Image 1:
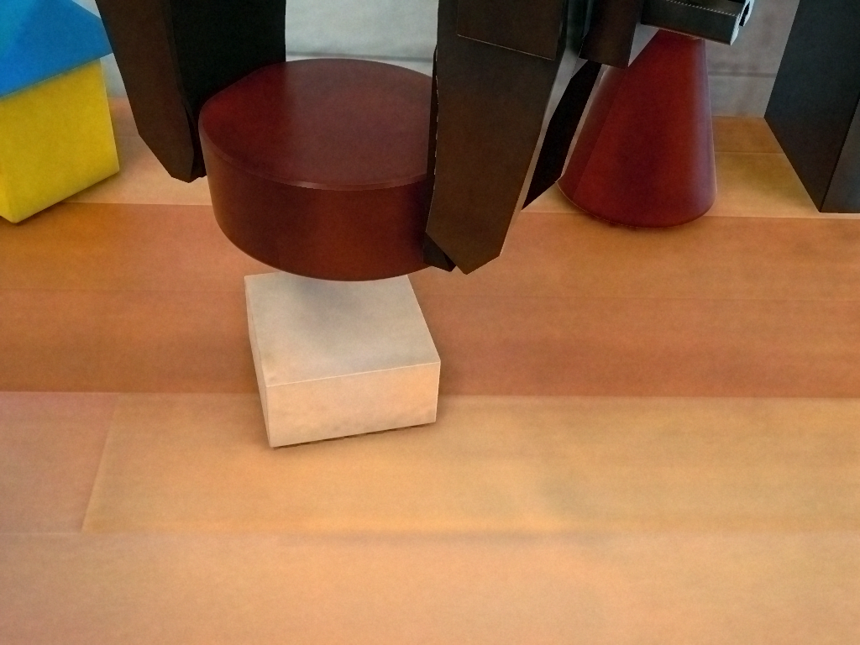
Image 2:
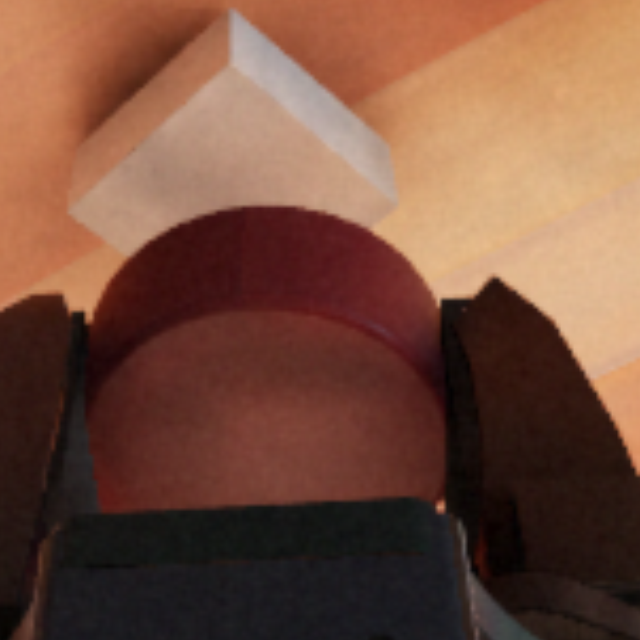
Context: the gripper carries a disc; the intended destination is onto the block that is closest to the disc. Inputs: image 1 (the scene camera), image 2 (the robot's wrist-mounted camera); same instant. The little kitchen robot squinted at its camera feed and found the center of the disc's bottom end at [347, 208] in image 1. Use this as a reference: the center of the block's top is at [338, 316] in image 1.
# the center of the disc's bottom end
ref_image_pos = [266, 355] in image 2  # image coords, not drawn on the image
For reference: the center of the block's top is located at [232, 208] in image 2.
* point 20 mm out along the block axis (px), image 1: [337, 222]
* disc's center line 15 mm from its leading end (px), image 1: [348, 119]
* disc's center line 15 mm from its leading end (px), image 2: [268, 440]
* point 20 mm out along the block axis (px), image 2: [233, 304]
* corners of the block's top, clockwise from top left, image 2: [63, 212], [230, 59], [402, 207], [234, 341]
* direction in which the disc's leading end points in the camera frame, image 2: [0.00, -0.64, 0.77]
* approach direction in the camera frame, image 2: [-0.01, -0.67, 0.74]
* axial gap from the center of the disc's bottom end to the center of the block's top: 25.7 mm
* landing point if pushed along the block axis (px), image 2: [262, 227]
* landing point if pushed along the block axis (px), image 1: [347, 333]
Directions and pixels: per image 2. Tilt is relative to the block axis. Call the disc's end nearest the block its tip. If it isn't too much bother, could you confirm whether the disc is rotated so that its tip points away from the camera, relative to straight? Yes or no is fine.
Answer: Yes
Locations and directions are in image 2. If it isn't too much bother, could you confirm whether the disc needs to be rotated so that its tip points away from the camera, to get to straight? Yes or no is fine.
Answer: No
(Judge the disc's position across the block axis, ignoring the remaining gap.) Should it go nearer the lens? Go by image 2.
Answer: Yes
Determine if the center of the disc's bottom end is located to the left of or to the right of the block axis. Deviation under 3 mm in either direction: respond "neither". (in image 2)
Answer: right
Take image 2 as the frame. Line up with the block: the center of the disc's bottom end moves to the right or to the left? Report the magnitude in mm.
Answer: left, 3.7 mm
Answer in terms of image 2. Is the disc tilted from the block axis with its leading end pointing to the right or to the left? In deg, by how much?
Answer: right, 0.6°
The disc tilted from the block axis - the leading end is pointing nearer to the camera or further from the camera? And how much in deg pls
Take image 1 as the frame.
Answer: nearer, 2.3°
